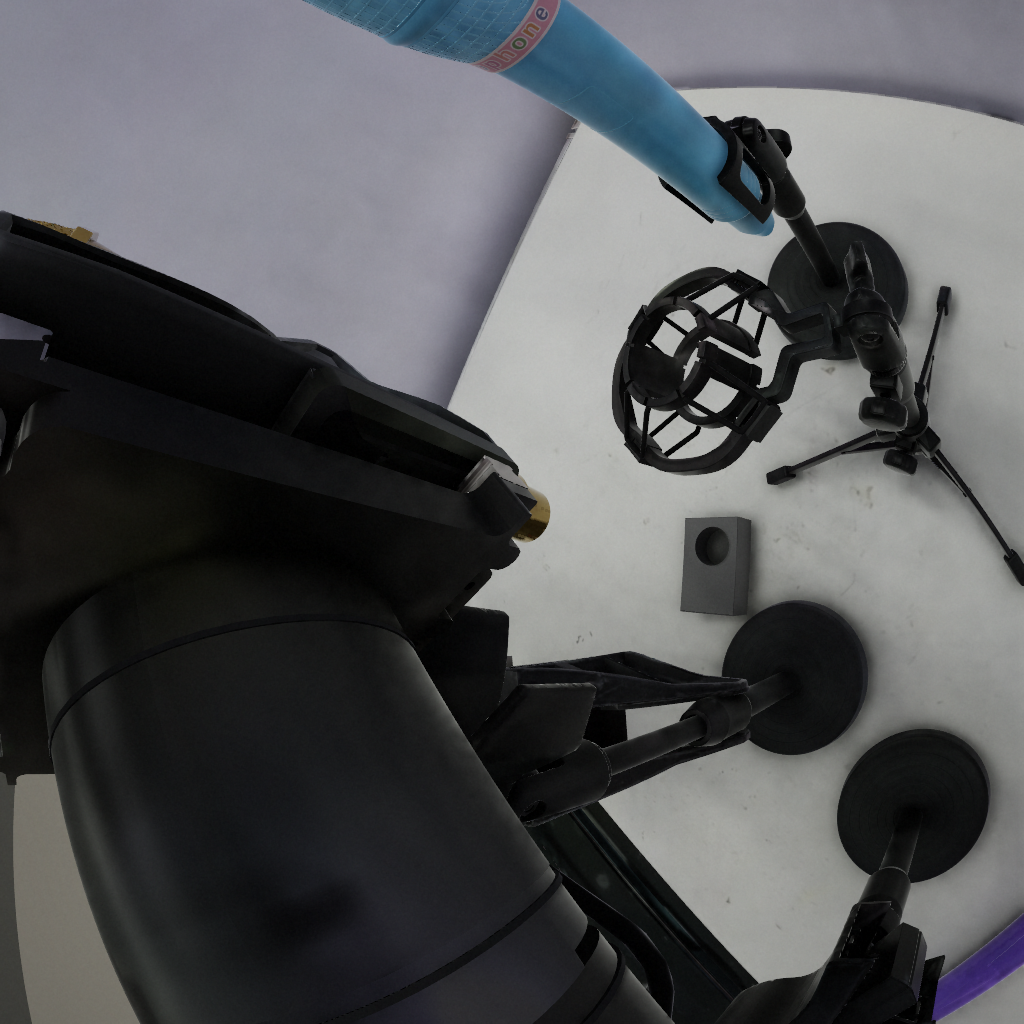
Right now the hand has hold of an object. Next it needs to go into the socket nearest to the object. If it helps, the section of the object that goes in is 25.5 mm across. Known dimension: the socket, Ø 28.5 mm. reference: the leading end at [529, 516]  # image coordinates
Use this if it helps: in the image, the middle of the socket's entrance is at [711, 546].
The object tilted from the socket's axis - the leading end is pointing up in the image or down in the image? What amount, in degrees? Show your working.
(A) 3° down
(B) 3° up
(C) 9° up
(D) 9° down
Leading end at [529, 516]
10 mm back along its center line: [515, 511]
If it were straight, that would be at [512, 514]
The difference has a component of 3.3 px up in the image
At about 2.23 px/mm, that's 3.3 / 2.23 = 1.5 mm
Its rear end leans asin(1.5 / 10) = 9° that way, so its leading end points down in the image
So: D
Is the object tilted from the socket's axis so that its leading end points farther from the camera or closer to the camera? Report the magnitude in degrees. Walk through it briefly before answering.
Leading end at [529, 516]
10 mm back along its center line: [515, 511]
If it were straight, that would be at [512, 514]
The difference has a component of 2.3 px closer to the camera
At about 1.45 px/mm, that's 2.3 / 1.45 = 1.6 mm
Its rear end leans asin(1.6 / 10) = 9° that way, so its leading end points farther from the camera
So: Farther, 9°
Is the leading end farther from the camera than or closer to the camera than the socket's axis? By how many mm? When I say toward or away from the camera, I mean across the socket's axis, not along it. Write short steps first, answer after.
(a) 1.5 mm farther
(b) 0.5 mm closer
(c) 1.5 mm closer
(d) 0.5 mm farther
Leading end at [529, 516], socket at [711, 546]
Gap along the axis ≈ 182.0 mm
Pushed straight in, it lands at [710, 544]
Its miss has a component of 1.8 px farther from the camera
Scale that way ≈ 1.19 px/mm
Offset = 1.8 / 1.19 = 1.5 mm
So: a
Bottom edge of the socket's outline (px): [708, 565]
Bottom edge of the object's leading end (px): [522, 543]
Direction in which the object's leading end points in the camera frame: [0.61, 0.25, 0.75]
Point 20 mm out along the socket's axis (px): [699, 544]
